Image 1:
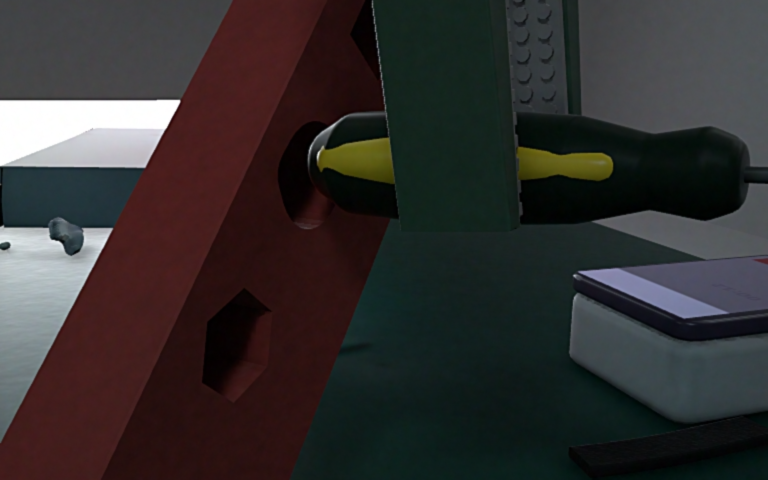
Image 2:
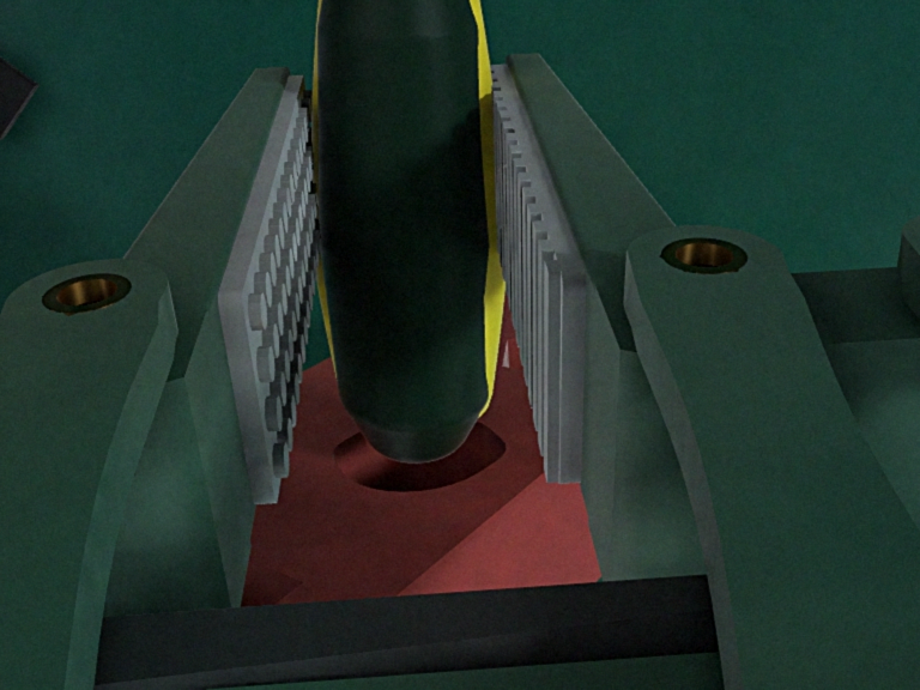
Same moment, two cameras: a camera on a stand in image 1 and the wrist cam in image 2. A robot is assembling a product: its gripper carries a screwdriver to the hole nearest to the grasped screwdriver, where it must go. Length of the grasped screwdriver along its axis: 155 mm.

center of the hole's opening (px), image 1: x=313, y=175
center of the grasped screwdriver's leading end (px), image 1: x=321, y=162
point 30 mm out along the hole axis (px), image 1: x=426, y=188
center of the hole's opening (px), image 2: x=418, y=449
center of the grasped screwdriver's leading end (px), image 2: x=417, y=446
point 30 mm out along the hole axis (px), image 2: x=398, y=270
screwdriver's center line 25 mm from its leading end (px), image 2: x=411, y=298
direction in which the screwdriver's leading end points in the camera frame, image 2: [0.01, 0.90, 0.44]
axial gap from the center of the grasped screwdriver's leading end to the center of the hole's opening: 2 mm
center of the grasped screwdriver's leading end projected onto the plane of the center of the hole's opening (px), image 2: x=419, y=459
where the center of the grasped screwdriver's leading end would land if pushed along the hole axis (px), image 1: x=313, y=161

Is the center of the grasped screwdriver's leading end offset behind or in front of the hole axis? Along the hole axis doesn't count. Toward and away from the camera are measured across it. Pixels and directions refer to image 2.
in front

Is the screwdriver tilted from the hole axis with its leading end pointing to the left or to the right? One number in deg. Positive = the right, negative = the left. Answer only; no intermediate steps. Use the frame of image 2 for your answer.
-4

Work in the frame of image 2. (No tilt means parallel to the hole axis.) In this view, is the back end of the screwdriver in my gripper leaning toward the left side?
No

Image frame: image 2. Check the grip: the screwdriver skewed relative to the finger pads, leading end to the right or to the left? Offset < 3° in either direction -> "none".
none

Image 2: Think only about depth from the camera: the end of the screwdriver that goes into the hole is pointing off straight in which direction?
Away from the camera

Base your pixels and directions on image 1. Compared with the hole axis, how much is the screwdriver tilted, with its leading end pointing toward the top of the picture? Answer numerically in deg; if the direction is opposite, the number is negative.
-3

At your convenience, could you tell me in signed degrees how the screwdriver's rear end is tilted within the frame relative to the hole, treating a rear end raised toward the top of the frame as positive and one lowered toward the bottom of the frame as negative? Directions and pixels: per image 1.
+3°
